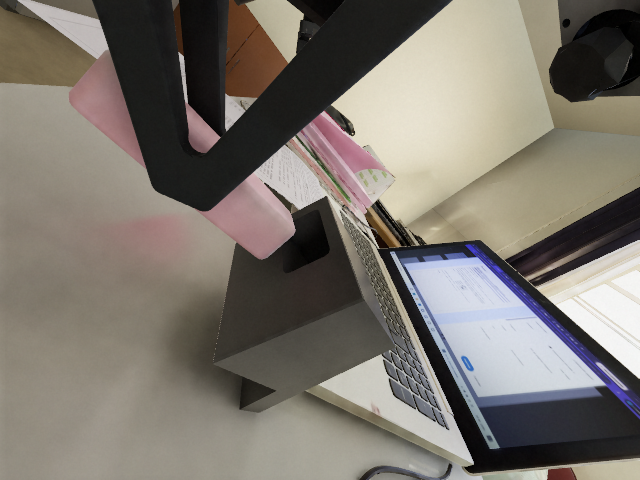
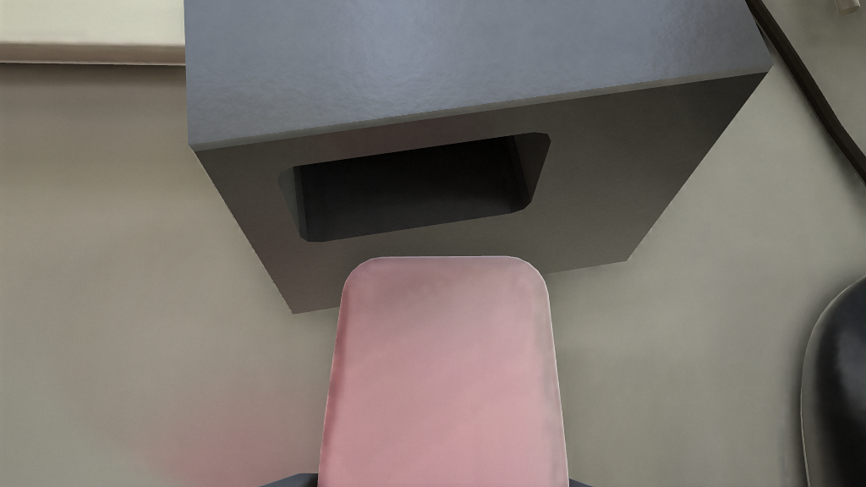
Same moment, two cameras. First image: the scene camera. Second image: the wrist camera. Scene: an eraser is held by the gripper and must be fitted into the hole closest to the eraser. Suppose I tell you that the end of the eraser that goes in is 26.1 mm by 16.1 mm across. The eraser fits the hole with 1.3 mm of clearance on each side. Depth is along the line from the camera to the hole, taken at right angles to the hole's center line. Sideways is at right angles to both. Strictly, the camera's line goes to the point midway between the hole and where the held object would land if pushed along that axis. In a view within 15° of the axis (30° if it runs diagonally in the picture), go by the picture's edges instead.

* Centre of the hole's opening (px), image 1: [302, 238]
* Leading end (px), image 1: [279, 237]
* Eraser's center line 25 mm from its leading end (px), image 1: [225, 186]
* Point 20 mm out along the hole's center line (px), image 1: [273, 199]
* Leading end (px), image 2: [448, 265]
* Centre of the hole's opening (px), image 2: [416, 192]
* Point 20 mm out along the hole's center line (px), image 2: [448, 365]
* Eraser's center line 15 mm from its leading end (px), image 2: [448, 395]
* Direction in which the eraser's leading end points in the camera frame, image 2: [0.01, -0.98, 0.22]
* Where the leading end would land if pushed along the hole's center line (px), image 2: [438, 212]
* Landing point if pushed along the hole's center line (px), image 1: [289, 249]
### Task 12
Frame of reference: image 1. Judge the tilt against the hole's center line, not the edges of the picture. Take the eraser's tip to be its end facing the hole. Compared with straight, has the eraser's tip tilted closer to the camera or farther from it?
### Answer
Closer to the camera.
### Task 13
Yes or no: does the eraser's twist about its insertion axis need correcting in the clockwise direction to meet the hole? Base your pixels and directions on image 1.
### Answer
Yes
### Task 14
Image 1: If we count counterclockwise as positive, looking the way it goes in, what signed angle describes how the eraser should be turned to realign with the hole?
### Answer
-11°
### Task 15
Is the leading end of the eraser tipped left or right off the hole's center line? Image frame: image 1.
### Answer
Right
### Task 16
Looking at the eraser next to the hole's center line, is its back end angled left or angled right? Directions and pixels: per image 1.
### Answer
Left
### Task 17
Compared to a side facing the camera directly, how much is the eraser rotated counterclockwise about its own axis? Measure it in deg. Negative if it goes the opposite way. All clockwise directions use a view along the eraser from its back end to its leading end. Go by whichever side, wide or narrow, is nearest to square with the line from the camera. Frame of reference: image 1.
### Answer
-15
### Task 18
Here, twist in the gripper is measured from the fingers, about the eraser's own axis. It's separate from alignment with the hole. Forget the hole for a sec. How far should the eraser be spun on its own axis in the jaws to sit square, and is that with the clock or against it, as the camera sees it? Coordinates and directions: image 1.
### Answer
9 degrees with the clock
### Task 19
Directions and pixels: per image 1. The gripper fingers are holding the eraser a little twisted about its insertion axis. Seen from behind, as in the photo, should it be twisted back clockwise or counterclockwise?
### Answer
Clockwise
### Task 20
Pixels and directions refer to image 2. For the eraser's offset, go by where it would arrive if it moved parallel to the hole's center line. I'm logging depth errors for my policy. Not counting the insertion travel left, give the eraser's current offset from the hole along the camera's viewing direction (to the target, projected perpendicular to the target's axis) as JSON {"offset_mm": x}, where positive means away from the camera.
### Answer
{"offset_mm": 6.3}
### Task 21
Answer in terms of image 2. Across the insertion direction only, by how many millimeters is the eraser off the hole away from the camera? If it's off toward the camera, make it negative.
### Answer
+6.3 mm
